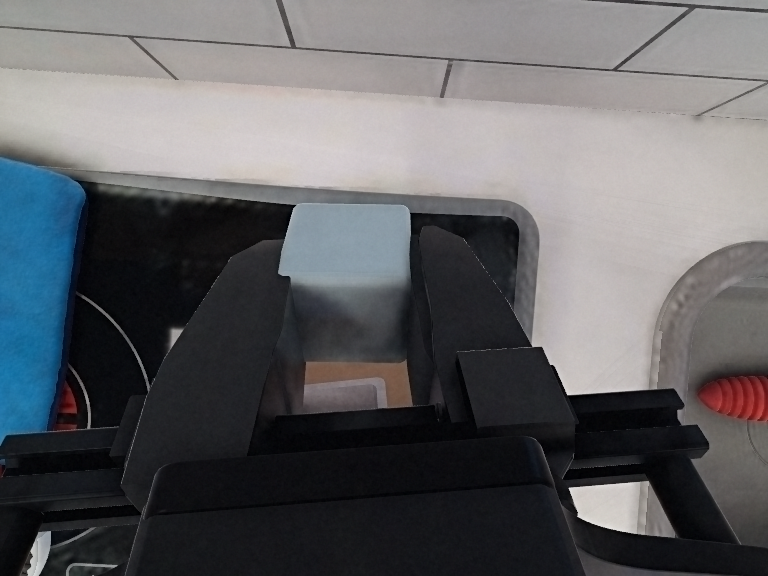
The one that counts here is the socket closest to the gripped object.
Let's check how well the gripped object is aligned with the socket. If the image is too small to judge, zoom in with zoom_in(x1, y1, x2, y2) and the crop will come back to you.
zoom_in(140, 150, 520, 530)
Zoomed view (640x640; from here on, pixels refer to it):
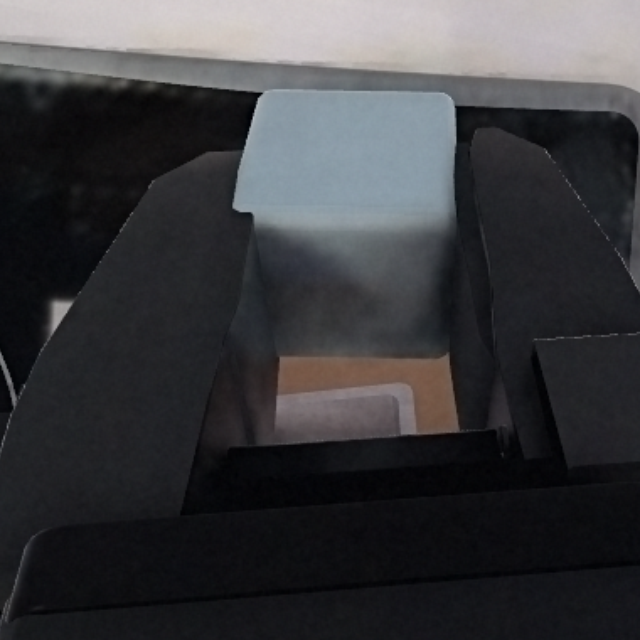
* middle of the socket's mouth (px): (311, 465)
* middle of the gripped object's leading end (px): (357, 290)
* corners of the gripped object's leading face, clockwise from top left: (279, 227), (447, 230), (449, 365), (252, 361)
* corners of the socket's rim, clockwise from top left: (231, 410), (397, 393), (407, 531), (207, 552)
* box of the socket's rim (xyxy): [207, 393, 407, 552]
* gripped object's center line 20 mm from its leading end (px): (350, 175)
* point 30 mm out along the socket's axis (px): (278, 309)
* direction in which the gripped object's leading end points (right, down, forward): [0.00, 0.72, 0.69]
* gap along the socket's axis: 31.4 mm
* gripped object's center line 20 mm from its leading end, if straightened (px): (338, 156)
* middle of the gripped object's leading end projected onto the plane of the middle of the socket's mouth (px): (381, 455)
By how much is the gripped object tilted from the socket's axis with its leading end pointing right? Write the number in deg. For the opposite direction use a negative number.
-2
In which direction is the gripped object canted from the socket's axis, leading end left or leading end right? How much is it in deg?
left, 2°
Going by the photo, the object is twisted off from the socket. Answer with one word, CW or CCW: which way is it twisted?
CW
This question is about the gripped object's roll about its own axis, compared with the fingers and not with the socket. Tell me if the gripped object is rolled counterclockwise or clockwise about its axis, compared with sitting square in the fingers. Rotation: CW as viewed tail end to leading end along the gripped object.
clockwise
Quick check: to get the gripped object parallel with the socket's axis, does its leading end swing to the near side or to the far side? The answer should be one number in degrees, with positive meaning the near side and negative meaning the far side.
12
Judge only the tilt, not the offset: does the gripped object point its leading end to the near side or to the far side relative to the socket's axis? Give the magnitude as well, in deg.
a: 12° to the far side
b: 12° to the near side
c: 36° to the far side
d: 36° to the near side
a
